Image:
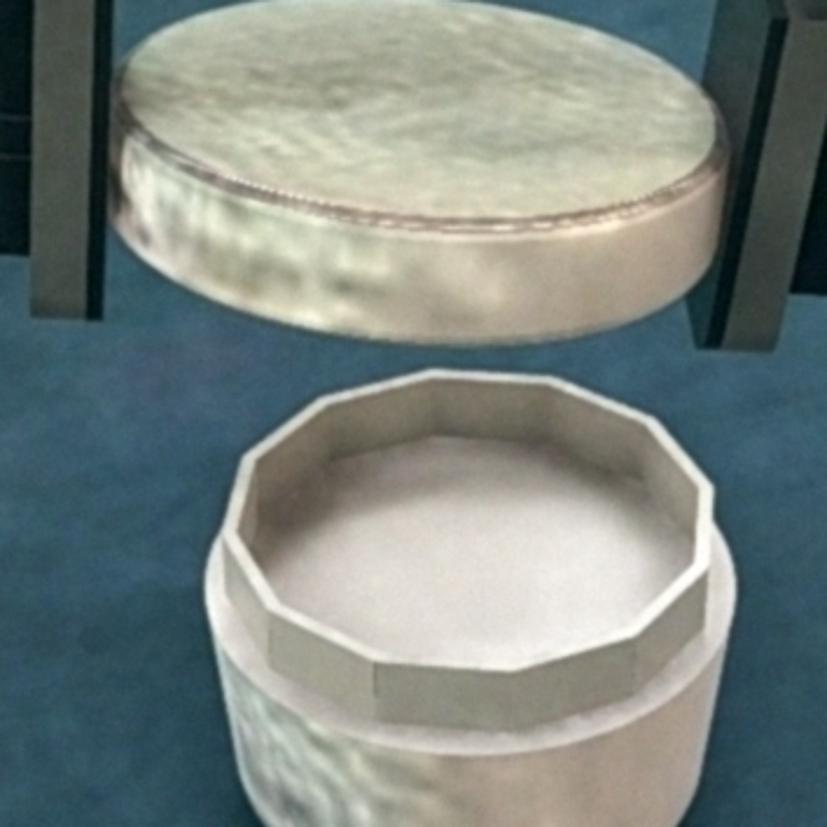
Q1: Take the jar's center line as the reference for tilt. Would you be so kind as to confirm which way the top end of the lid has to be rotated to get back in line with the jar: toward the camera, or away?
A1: Toward
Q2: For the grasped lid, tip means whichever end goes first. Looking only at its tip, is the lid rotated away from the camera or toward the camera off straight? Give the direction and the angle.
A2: Toward the camera, 8.3°
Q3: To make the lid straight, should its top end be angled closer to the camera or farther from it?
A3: It should be angled closer to the camera.
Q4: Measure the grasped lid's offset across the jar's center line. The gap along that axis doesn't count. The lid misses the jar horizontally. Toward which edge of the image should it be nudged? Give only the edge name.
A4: right
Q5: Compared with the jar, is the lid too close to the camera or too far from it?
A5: Too close
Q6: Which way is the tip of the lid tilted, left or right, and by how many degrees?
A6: Left, 5.3 degrees
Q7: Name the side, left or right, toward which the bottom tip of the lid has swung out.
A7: left
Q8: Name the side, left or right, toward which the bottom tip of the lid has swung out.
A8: left
